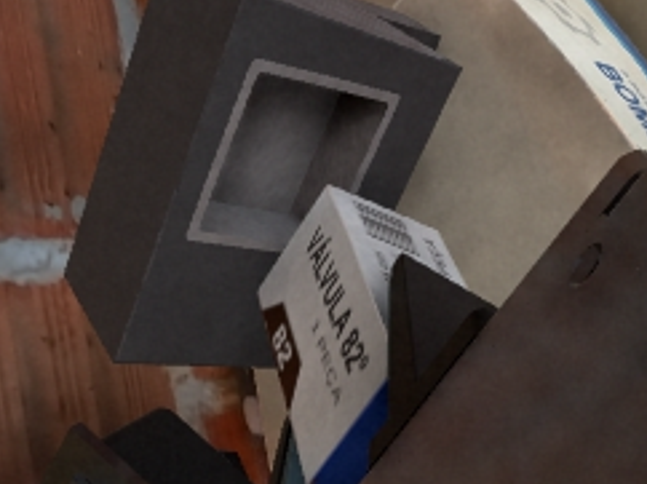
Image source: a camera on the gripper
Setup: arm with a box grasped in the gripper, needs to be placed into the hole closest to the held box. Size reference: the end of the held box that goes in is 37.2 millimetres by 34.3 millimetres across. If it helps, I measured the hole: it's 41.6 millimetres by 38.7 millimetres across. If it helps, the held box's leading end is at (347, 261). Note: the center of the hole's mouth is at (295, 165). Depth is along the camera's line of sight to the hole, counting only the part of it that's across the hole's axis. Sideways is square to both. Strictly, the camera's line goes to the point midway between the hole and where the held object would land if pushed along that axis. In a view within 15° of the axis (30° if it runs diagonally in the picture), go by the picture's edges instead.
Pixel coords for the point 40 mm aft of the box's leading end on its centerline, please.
(382, 356)

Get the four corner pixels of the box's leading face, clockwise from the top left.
(329, 177), (439, 230), (362, 334), (255, 291)

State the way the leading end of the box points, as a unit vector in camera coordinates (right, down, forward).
[-0.18, -0.59, 0.79]

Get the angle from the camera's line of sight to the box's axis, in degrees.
34°

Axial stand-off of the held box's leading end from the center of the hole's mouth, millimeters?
8 mm

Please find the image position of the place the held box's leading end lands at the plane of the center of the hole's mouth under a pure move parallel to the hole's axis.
(332, 246)

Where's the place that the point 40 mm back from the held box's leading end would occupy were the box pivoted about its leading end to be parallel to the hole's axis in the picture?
(436, 349)

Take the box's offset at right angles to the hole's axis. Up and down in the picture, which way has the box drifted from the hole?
Down

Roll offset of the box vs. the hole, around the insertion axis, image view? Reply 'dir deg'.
cw 6

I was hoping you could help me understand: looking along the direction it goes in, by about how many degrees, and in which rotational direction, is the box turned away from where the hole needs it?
6° clockwise

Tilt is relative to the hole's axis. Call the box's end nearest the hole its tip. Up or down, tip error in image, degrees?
Up 14°

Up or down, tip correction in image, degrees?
Down 14°

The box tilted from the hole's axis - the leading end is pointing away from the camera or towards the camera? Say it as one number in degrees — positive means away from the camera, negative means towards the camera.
15

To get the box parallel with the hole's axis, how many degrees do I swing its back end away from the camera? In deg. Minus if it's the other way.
15

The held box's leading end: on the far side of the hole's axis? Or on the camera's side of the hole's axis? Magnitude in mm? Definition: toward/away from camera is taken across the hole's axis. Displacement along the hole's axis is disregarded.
far side, 28 mm
